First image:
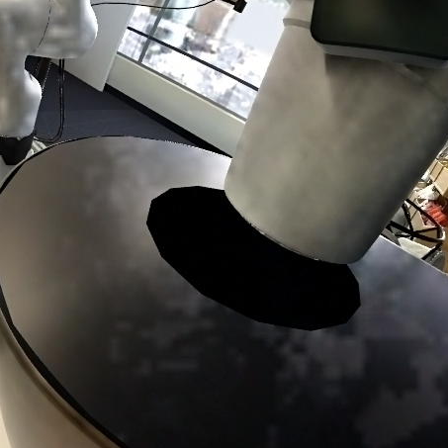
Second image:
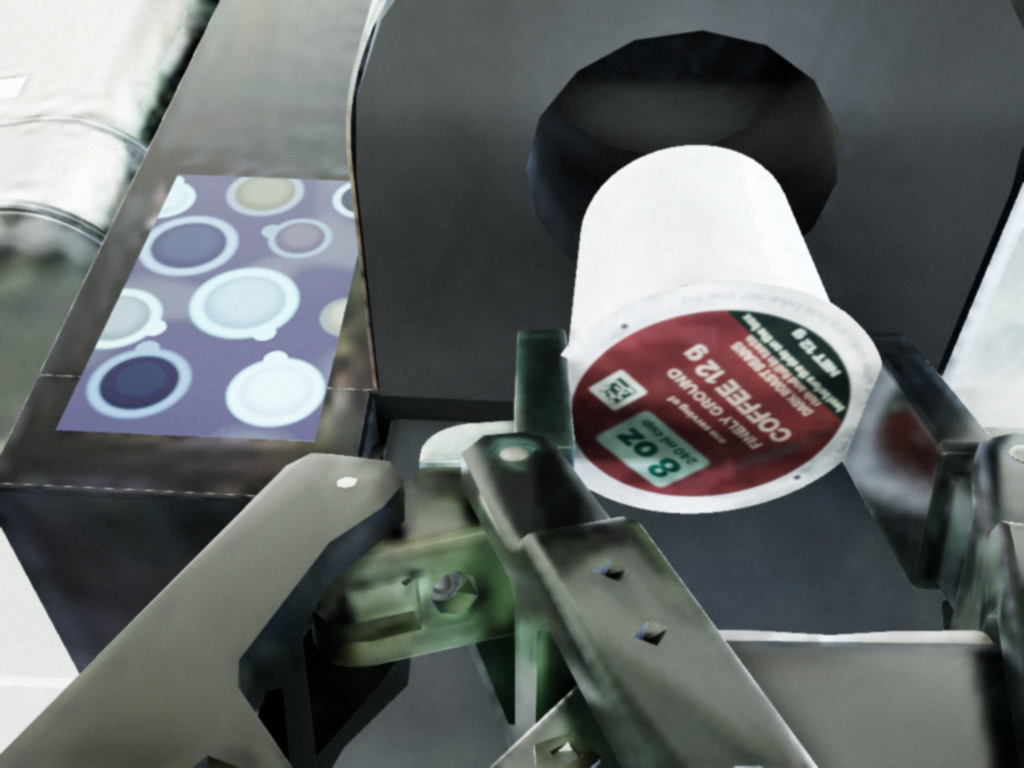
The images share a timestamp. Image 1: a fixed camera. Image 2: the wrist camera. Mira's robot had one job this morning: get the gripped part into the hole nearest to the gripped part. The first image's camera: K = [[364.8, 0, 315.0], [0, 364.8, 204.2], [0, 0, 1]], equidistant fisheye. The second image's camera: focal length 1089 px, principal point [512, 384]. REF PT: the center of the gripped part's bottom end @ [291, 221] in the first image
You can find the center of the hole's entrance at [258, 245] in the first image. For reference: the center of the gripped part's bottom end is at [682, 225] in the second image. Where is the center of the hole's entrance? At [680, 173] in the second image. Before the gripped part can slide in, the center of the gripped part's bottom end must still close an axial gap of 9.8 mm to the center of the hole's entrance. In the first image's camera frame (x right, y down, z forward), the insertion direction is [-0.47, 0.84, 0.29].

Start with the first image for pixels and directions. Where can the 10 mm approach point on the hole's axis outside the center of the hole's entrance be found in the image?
[276, 211]

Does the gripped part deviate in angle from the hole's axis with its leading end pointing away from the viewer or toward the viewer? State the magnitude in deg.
Toward, 1°

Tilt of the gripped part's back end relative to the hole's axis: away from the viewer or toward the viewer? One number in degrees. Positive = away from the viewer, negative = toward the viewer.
1

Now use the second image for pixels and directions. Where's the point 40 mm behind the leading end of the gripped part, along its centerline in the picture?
[705, 387]

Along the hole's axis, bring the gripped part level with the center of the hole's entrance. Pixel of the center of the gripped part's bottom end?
[679, 192]

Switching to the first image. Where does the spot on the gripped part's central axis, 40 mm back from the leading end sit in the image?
[378, 65]

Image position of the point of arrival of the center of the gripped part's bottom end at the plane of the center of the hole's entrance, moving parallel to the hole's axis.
[273, 254]

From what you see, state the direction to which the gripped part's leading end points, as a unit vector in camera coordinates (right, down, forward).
[-0.47, 0.84, 0.26]

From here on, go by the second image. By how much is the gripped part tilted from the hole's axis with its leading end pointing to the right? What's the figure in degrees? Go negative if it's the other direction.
-1
